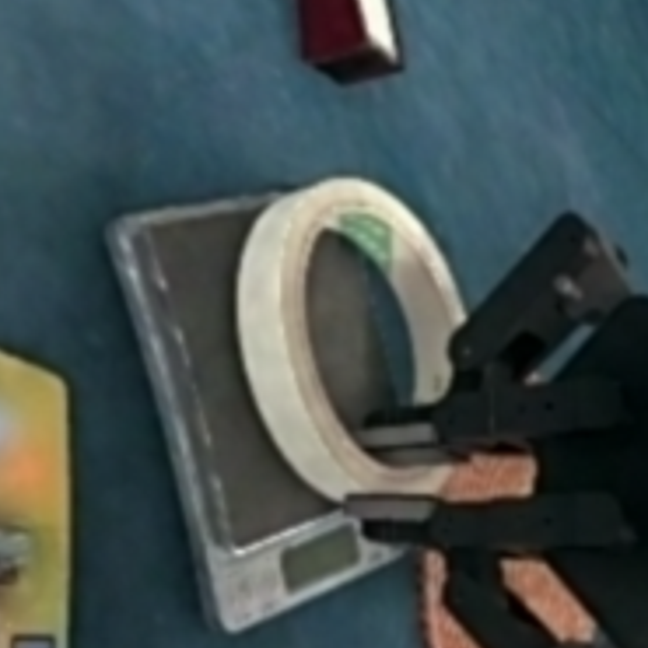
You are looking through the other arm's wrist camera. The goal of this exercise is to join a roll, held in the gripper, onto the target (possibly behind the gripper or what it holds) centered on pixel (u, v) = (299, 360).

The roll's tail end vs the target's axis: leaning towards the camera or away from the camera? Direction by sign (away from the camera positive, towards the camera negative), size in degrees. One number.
-3
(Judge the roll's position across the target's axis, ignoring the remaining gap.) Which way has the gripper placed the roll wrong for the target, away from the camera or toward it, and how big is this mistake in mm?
Away from the camera, 18.9 mm.
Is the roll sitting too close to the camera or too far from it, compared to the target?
Too far
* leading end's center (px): [343, 346]
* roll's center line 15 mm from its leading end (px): [376, 340]
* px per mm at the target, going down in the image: 3.3
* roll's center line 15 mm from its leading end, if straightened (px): [377, 340]
